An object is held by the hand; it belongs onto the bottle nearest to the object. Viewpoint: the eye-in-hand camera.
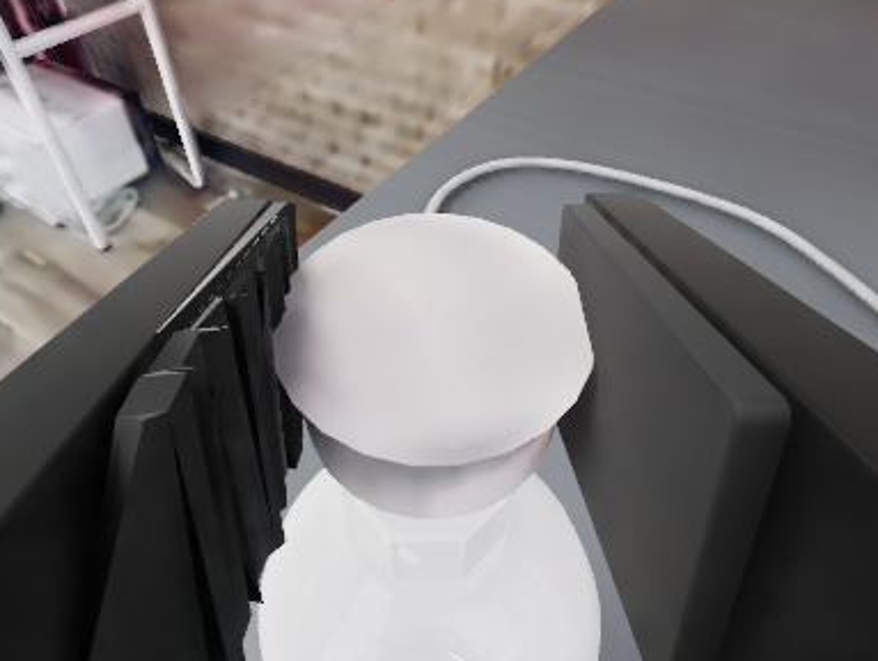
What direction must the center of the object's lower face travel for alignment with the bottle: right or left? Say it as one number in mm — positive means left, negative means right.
0
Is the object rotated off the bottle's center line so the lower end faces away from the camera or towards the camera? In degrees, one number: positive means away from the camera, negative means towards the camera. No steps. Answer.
4.4
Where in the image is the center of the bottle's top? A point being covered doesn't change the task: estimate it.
(426, 462)
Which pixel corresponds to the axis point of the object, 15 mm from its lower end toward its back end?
(430, 328)
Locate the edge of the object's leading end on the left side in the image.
(307, 400)
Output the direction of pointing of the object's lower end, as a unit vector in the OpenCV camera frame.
[0.03, 0.62, 0.79]
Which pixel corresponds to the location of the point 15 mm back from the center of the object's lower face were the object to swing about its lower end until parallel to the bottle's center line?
(429, 320)
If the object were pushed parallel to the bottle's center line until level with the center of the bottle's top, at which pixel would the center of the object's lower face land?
(429, 464)
